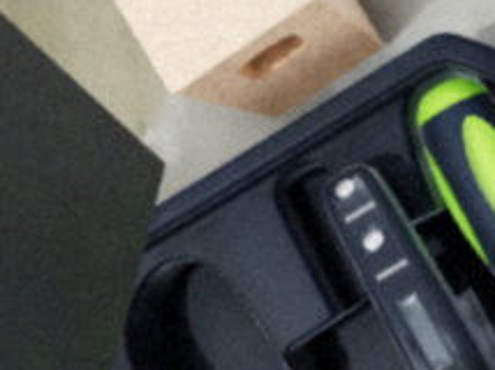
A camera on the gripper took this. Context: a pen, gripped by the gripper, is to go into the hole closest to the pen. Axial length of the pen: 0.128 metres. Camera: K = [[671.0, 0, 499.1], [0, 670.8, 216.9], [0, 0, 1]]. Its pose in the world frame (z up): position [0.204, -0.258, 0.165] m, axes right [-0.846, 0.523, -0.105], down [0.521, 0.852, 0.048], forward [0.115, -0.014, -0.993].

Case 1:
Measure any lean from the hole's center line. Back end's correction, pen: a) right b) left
a

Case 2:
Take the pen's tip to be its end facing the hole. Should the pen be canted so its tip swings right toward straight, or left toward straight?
Left

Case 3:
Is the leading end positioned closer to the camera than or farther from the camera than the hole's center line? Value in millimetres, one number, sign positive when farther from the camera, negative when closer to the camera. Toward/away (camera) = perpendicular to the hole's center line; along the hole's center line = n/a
3.7

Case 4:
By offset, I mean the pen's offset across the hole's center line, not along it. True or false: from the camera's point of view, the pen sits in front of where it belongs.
False

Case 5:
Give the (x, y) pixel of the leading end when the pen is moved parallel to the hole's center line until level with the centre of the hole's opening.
(276, 62)

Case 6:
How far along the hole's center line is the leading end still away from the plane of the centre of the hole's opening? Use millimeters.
32.9 mm

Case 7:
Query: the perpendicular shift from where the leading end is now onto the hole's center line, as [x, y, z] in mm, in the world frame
[-1.0, 0.0, 3.5]

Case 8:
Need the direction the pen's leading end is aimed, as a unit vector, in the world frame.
[0.00, -0.99, -0.14]

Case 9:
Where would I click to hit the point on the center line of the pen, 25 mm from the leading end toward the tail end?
(391, 259)

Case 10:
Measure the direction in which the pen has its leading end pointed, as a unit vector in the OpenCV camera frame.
[-0.50, -0.85, 0.16]

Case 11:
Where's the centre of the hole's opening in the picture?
(273, 57)

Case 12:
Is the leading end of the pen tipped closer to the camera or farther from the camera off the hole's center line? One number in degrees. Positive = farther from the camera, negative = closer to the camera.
8

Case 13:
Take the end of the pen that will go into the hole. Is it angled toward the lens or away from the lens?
Away from the lens
